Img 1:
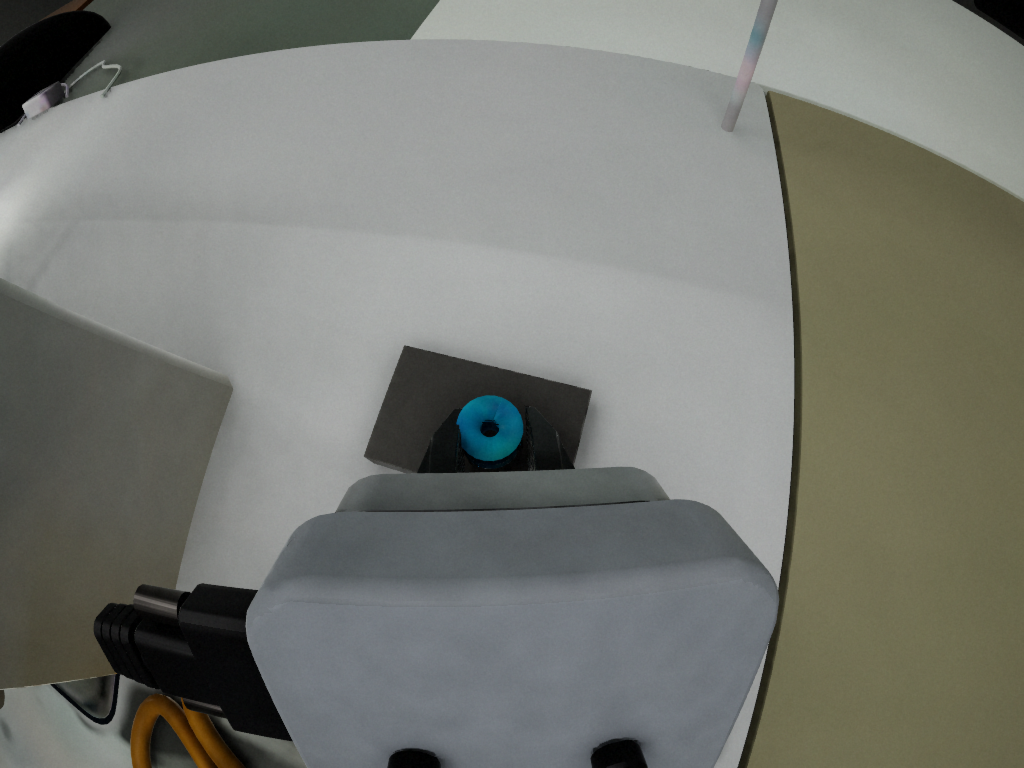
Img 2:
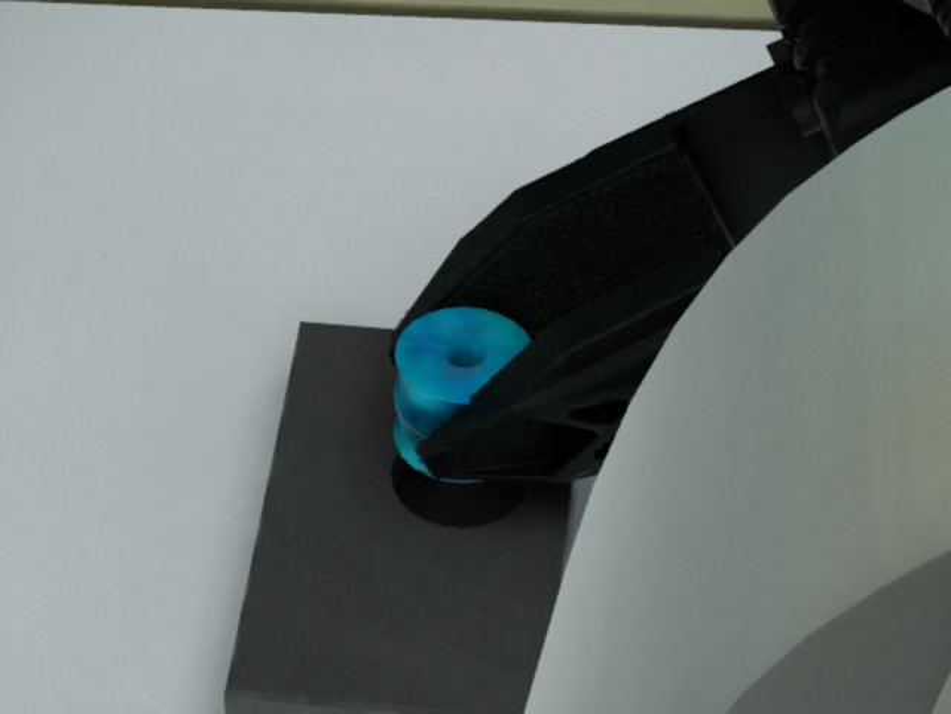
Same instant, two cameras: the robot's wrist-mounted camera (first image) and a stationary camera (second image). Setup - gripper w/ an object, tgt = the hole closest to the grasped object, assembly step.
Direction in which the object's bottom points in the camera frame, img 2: [-0.03, 0.73, 0.68]
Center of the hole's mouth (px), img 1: (493, 444)
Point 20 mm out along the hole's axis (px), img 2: (461, 384)
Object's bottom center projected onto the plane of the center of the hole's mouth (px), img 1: (493, 445)
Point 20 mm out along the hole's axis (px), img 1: (487, 429)
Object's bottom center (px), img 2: (462, 433)
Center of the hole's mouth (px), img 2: (461, 473)
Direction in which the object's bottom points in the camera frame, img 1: [-0.02, 0.31, 0.95]
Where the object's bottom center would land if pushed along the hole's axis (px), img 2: (462, 474)
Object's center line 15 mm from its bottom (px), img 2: (464, 360)
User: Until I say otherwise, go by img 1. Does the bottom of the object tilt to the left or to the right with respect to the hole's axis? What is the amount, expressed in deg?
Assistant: Left, 4°
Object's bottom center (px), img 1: (490, 438)
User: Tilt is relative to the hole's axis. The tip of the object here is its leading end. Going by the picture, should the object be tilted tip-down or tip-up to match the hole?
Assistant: tip-down
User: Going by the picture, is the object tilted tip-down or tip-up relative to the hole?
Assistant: tip-up
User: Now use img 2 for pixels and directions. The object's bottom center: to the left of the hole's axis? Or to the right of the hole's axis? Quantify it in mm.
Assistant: Right, 0.1 mm
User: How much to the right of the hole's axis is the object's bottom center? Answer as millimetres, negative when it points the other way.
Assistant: 0.1
